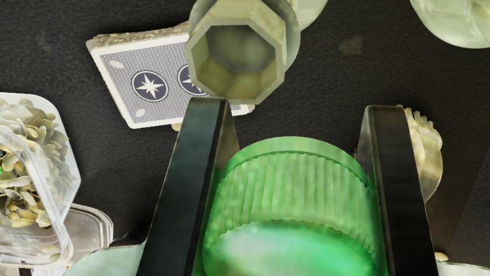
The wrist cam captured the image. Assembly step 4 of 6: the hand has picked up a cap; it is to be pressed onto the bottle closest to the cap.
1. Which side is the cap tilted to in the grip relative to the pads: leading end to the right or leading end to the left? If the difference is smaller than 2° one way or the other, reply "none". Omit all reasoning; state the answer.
none

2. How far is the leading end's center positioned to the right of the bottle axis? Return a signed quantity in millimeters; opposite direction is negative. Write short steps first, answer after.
Leading end at [294, 192], bottle at [234, 64]
Gap along the axis ≈ 22.5 mm
Pushed straight on, it lands at [297, 117]
Its miss has a component of 70.6 px to the right
Scale that way ≈ 4.7 px/mm
Offset = 70.6 / 4.7 = 15.0 mm
So: 15.0

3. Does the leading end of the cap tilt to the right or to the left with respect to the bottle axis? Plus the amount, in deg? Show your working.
Leading end at [294, 192]
10 mm back along its center line: [291, 242]
If it were straight, that would be at [291, 240]
The difference has a component of 0.4 px to the left
At about 6.44 px/mm, that's 0.4 / 6.44 = 0.1 mm
Its rear end leans asin(0.1 / 10) = 1° that way, so its leading end points to the right
So: 1° right

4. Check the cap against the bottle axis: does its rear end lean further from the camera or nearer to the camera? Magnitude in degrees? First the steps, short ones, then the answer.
Leading end at [294, 192]
10 mm back along its center line: [291, 242]
If it were straight, that would be at [291, 240]
The difference has a component of 1.5 px further from the camera
At about 4.16 px/mm, that's 1.5 / 4.16 = 0.4 mm
Its rear end leans asin(0.4 / 10) = 2° that way, so its leading end points nearer to the camera
So: 2° further

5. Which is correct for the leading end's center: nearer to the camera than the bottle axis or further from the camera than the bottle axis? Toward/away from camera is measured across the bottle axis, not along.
Further

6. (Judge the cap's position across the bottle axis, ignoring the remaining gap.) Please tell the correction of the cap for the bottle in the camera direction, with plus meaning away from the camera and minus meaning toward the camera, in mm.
-10.5 mm
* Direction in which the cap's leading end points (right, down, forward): [0.05, -0.60, 0.80]
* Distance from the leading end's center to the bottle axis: 18.3 mm
